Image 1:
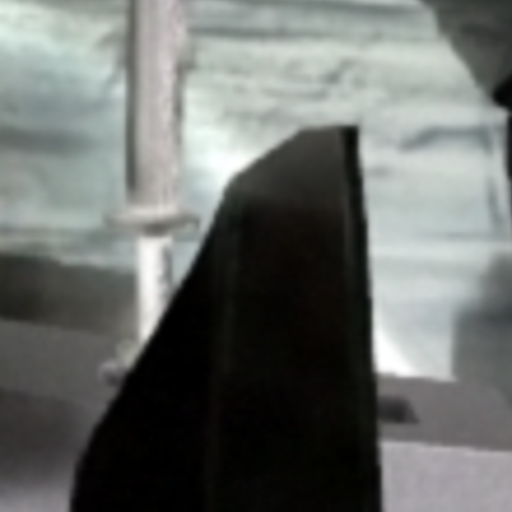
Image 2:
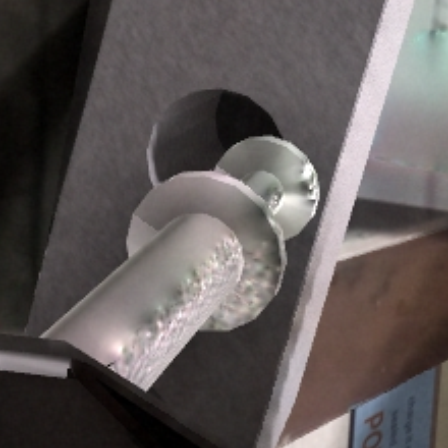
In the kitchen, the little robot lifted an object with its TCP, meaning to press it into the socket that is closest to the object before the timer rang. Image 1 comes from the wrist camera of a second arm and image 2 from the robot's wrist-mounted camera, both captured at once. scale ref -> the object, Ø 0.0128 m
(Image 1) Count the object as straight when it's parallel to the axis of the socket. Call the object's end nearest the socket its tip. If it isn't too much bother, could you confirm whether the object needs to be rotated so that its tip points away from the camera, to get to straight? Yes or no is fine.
Yes
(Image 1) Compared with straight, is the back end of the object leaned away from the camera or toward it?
Away from the camera
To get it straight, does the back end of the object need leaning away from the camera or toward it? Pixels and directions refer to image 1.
Toward the camera
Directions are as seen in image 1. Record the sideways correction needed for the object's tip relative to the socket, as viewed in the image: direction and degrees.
Left, 9°
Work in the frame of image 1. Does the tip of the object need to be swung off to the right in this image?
No.
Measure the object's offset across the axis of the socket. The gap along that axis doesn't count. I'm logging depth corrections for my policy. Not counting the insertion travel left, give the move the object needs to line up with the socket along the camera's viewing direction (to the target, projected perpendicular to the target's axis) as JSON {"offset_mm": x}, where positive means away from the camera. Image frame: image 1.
{"offset_mm": 6}
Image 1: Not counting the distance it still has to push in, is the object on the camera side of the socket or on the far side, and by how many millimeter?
On the camera side, 6 mm.
